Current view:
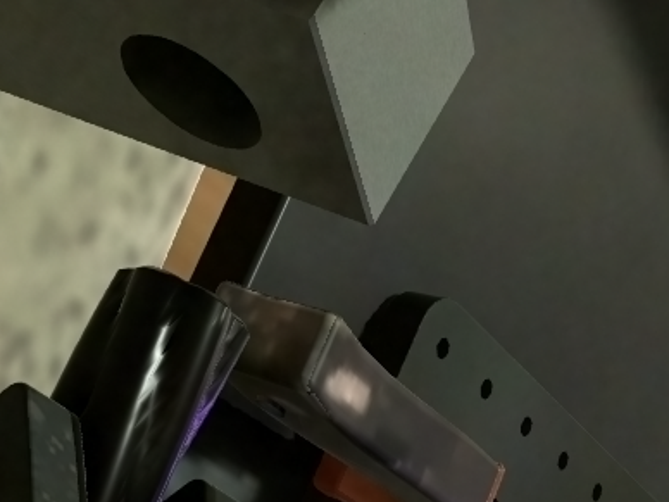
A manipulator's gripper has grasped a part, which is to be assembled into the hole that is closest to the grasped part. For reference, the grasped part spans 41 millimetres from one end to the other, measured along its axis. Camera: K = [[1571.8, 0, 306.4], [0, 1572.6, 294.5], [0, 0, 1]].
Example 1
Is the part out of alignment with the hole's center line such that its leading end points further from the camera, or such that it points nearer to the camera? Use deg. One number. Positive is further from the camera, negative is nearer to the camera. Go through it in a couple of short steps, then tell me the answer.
If it were straight, the part would be seen about 71° from end-on
It's seen about 75° from end-on
Its back end leans 75 - 71 = 4° further from the camera, so its leading end points nearer to the camera
Answer: -4
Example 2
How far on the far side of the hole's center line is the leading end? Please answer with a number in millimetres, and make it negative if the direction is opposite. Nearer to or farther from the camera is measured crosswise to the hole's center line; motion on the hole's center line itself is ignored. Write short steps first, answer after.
Leading end at [187, 297], hole at [190, 93]
Gap along the axis ≈ 19.2 mm
Pushed straight in, it lands at [274, 157]
Its miss has a component of 7.3 px further from the camera
Scale that way ≈ 3.85 px/mm
Offset = 7.3 / 3.85 = 1.9 mm
Answer: +1.9
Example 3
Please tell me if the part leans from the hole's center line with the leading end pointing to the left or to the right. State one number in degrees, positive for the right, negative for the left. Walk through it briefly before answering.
Leading end at [187, 297]
20 mm back along its center line: [98, 464]
If it were straight, that would be at [87, 455]
The difference has a component of 13.5 px to the right
At about 9.84 px/mm, that's 13.5 / 9.84 = 1.4 mm
Its back end leans asin(1.4 / 20) = 4° that way, so its leading end points to the left
Answer: -4
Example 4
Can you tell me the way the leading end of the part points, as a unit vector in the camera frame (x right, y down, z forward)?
[0.43, -0.85, 0.30]
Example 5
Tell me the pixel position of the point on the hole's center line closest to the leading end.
[98, 233]
